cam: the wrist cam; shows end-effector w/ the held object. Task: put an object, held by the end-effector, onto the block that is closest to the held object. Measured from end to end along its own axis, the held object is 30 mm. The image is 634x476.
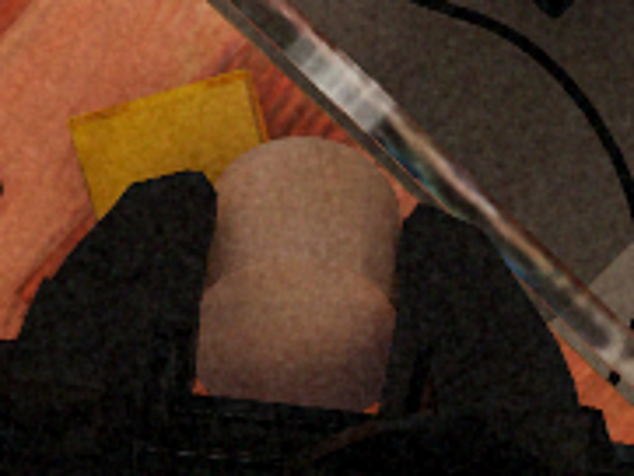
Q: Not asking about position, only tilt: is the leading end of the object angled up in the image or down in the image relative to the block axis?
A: Up
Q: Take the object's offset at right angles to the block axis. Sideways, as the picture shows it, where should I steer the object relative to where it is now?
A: Further left
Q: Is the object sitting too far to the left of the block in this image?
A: No
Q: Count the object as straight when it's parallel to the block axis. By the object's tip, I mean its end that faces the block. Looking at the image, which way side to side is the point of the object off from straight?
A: Right
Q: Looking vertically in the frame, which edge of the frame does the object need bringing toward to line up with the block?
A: The top edge
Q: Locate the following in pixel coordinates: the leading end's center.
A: (303, 219)
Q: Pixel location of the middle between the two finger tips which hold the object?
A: (300, 263)
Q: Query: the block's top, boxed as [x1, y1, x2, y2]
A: [63, 68, 291, 288]
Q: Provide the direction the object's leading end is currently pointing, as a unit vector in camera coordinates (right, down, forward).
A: [0.08, -0.60, 0.80]
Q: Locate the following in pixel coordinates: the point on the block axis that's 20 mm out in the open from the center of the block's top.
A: (165, 193)
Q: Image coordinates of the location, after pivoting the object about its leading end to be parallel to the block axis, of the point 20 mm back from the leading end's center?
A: (304, 238)
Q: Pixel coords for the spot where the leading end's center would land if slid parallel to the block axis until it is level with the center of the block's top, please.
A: (302, 212)
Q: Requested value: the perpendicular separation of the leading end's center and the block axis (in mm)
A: 20.1
